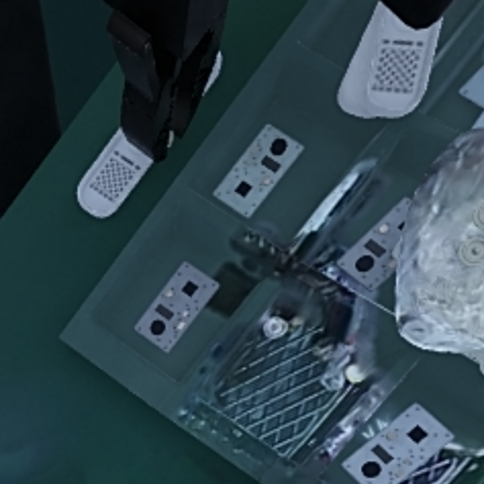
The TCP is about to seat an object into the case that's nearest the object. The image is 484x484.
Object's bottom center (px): [160, 138]
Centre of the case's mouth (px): [147, 127]
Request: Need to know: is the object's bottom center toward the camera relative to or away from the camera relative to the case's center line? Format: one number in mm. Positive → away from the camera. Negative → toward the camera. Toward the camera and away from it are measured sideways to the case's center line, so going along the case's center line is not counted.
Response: -9.7
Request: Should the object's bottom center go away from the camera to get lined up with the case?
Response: Yes
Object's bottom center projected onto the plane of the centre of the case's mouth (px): [160, 139]
